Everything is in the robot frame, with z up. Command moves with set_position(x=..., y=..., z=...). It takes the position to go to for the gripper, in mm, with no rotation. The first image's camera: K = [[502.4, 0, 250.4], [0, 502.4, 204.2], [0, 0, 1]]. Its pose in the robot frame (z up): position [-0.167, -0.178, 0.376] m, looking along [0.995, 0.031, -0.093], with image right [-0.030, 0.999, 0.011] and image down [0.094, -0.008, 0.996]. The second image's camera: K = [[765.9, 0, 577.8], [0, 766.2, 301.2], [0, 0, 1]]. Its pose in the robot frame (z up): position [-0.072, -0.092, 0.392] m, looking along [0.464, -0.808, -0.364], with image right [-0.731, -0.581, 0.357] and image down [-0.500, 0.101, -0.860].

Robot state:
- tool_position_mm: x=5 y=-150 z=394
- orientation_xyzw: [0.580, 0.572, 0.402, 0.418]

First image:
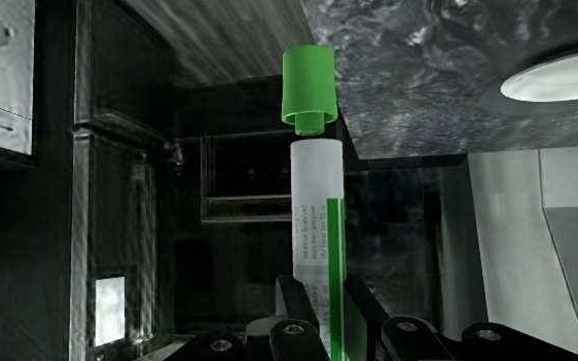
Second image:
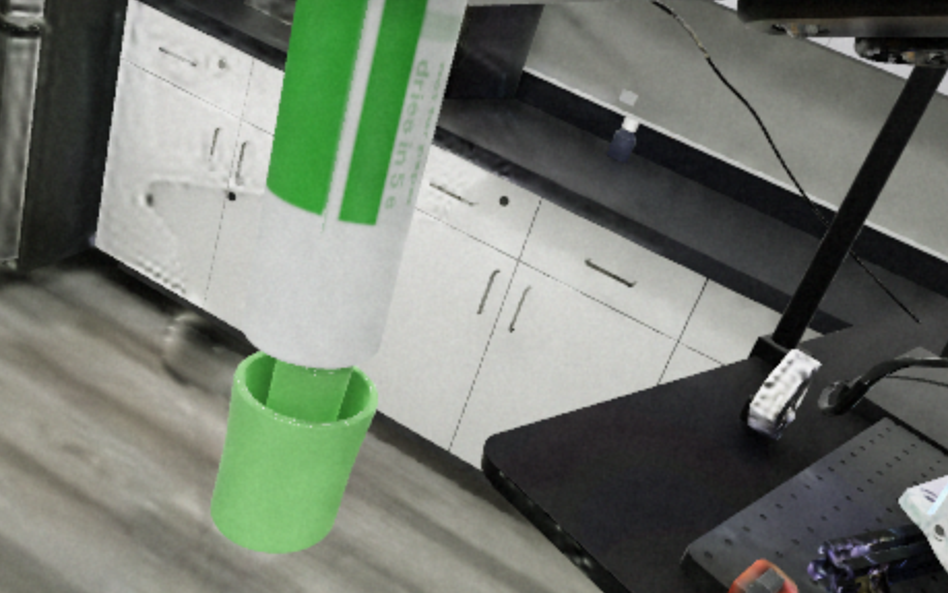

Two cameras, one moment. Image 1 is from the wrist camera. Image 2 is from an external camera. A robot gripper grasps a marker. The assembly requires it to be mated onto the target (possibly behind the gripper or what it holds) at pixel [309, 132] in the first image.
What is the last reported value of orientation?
[0.580, 0.572, 0.402, 0.418]
